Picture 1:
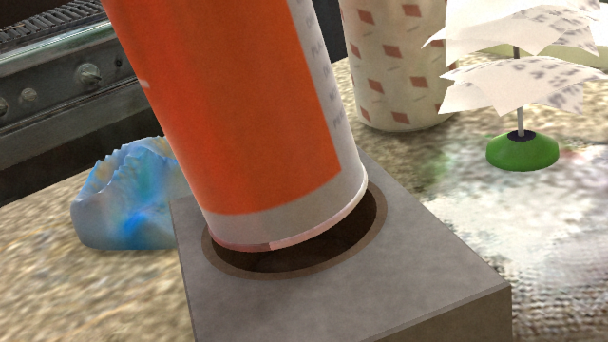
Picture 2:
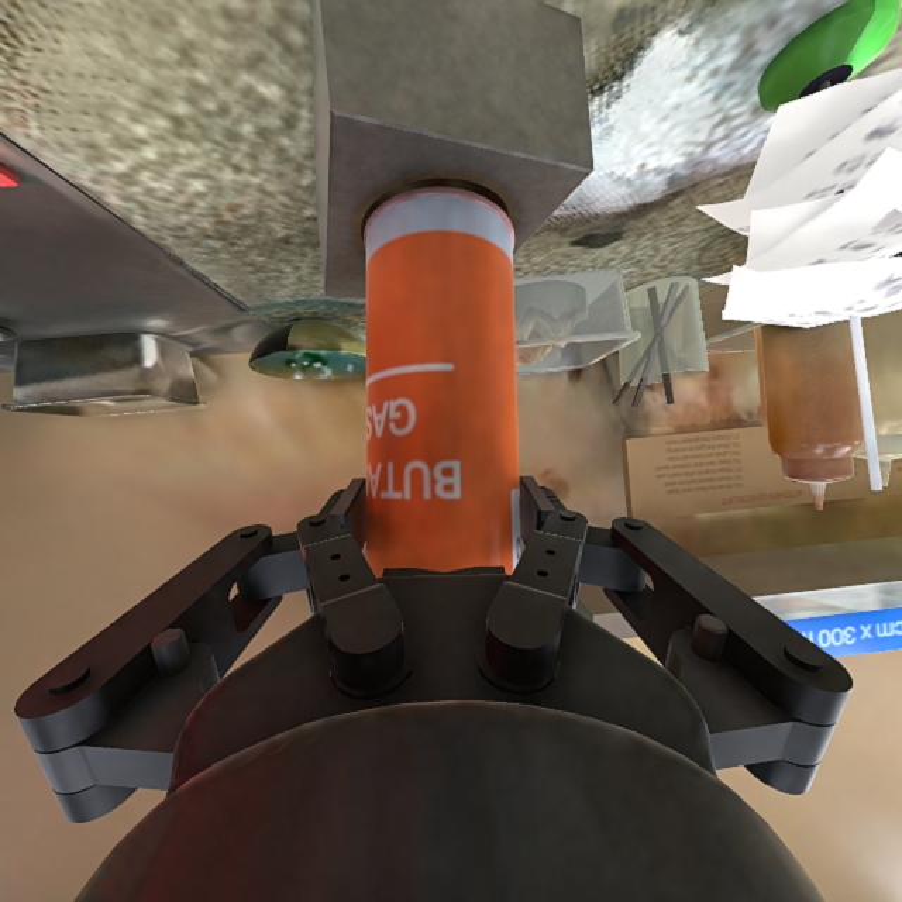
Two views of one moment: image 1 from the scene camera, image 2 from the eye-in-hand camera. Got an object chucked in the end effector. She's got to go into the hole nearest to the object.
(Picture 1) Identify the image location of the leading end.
(287, 200)

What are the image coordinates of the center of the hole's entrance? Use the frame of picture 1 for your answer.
(293, 217)

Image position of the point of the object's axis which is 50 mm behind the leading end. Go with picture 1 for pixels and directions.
(242, 84)

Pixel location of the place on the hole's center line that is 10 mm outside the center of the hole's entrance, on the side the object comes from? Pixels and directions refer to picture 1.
(287, 196)

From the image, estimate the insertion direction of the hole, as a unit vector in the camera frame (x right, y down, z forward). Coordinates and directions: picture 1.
[0.20, 0.86, 0.47]

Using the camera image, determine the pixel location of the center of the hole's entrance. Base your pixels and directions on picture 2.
(435, 234)

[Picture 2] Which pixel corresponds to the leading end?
(439, 245)

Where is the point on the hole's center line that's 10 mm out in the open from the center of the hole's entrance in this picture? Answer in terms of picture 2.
(438, 256)

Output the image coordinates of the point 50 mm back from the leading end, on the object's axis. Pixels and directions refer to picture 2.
(441, 355)

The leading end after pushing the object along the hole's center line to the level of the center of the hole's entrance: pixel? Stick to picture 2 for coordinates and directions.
(438, 230)

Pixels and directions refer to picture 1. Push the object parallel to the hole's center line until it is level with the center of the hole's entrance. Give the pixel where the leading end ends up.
(291, 213)

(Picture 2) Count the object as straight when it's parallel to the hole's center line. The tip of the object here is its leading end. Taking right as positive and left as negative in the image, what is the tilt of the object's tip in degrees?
4°

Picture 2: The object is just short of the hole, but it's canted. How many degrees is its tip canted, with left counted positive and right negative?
-4°

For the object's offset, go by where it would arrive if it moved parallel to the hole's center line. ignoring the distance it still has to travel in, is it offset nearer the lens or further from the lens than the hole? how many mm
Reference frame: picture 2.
nearer the lens, 3 mm

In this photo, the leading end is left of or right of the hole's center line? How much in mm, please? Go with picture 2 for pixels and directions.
right, 1 mm

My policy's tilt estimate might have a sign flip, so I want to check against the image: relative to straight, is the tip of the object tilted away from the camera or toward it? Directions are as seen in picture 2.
The tip is tilted away from the camera.

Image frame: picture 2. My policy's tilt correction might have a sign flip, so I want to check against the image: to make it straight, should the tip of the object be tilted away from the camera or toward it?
The tip should be tilted toward the camera.
